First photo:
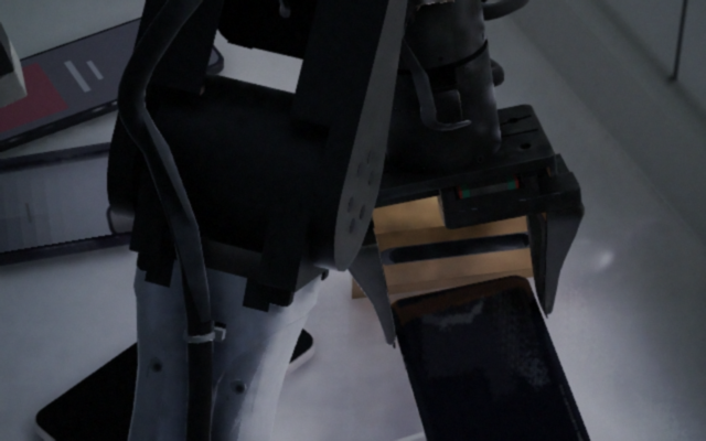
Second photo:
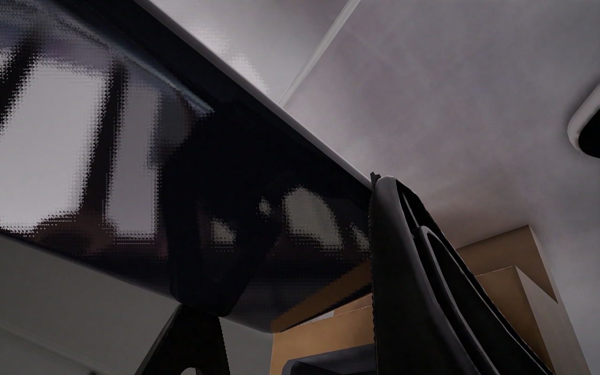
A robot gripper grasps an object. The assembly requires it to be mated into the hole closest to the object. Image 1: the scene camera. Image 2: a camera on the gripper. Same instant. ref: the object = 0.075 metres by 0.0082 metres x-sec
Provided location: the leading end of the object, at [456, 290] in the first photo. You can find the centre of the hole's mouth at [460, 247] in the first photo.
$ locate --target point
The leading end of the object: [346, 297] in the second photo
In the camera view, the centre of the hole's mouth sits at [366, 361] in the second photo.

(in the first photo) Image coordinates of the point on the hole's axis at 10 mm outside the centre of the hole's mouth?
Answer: [464, 258]

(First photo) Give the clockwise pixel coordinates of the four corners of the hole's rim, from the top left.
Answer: [388, 249], [531, 232], [531, 246], [389, 263]

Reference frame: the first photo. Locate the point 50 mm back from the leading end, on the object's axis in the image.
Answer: [475, 345]

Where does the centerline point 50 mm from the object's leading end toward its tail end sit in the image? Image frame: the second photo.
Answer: [218, 232]

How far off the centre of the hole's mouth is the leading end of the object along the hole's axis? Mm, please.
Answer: 16.6 mm

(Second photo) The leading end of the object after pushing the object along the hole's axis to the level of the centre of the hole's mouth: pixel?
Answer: [376, 312]

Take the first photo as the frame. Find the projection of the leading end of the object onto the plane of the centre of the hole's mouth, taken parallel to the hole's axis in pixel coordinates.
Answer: [450, 273]

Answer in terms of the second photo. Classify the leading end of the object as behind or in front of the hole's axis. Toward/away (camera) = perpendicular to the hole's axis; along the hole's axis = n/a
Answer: behind

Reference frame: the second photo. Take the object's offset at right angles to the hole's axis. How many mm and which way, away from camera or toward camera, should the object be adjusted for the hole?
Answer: 1.8 mm toward the camera.

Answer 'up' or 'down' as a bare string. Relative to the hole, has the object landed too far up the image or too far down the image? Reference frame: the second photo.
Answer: up

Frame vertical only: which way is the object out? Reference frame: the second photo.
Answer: Toward the top

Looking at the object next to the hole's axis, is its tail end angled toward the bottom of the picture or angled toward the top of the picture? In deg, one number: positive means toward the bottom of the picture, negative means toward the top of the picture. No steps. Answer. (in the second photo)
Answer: -1

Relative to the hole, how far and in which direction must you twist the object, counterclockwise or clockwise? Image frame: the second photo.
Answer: Twist it 6° clockwise.

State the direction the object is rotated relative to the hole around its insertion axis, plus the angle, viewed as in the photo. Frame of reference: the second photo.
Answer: counterclockwise, 6°

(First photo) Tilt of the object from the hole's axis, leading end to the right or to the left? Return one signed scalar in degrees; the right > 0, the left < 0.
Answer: 1

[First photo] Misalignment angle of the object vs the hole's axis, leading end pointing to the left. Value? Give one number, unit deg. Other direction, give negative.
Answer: -1
